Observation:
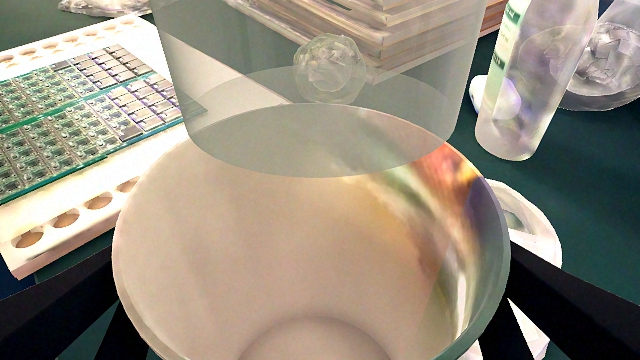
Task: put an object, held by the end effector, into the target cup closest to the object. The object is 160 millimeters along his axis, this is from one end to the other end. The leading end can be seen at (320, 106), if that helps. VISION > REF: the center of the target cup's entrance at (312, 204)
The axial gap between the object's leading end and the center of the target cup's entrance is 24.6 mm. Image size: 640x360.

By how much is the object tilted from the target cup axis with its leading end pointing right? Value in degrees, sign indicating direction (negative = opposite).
0.7
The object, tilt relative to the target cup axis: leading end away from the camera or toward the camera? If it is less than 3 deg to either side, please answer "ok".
toward
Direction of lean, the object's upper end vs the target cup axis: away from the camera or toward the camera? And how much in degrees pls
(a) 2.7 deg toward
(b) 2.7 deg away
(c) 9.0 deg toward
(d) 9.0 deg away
d
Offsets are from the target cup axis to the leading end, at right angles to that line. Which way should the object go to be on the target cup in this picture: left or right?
left
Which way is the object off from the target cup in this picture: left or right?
right
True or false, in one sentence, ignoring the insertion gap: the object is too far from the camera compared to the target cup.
True, it is too far from the camera.
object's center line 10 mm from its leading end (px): (319, 56)
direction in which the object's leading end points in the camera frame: [0.01, 0.84, 0.55]
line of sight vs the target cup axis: 44.3 deg
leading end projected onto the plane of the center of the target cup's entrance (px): (320, 195)
